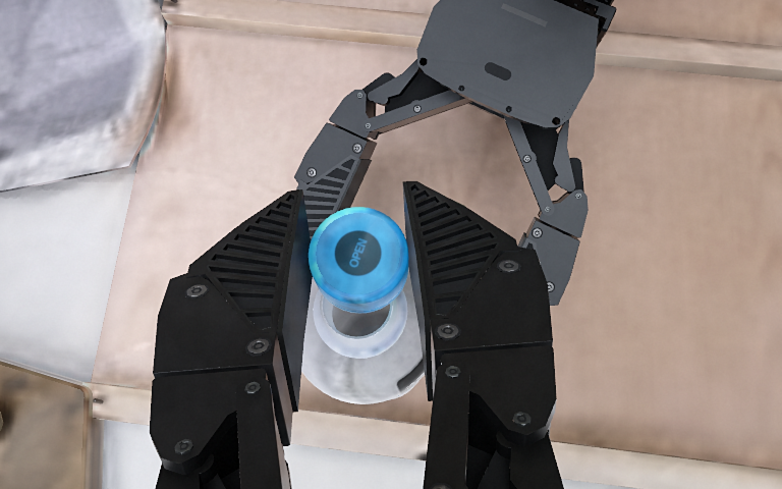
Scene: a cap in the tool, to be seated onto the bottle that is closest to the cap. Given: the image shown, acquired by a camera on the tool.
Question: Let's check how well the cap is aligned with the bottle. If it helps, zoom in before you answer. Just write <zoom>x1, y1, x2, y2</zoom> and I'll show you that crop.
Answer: <zoom>250, 170, 490, 410</zoom>
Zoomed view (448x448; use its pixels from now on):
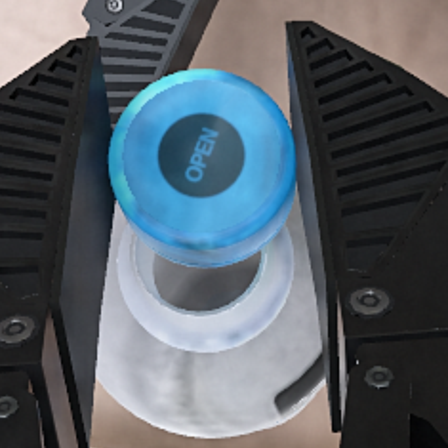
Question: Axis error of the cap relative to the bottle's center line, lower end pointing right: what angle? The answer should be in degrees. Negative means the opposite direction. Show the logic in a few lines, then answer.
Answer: Lower end at (207, 179)
10 mm back along its center line: (203, 165)
If it were straight, that would be at (203, 167)
The difference has a component of 0.3 px right
At about 6.04 px/mm, that's 0.3 / 6.04 = 0.0 mm
Its tail end leans asin(0.0 / 10) = 0° that way
=> 0
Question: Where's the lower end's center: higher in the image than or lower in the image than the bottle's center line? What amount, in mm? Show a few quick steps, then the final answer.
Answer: Lower end at (207, 179), bottle at (200, 250)
Gap along the axis ≈ 5.3 mm
Pushed straight on, it lands at (208, 185)
Its miss has a component of 64.1 px up in the image
Scale that way ≈ 5.58 px/mm
Offset = 64.1 / 5.58 = 11.5 mm
=> Higher, 11.5 mm
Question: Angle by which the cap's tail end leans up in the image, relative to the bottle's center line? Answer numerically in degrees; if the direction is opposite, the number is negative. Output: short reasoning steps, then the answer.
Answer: Lower end at (207, 179)
10 mm back along its center line: (203, 165)
If it were straight, that would be at (203, 167)
The difference has a component of 1.5 px up in the image
At about 5.9 px/mm, that's 1.5 / 5.9 = 0.3 mm
Its tail end leans asin(0.3 / 10) = 2° that way, so its lower end points down in the image
=> 2
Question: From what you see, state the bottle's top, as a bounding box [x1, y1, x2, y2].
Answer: [129, 180, 271, 321]
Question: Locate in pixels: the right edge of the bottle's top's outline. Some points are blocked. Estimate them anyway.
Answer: (271, 249)
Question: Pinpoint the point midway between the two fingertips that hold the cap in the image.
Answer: (198, 101)
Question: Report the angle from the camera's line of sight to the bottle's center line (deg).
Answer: 9 degrees
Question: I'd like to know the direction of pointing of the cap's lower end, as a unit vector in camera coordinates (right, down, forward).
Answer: [0.01, 0.27, 0.96]
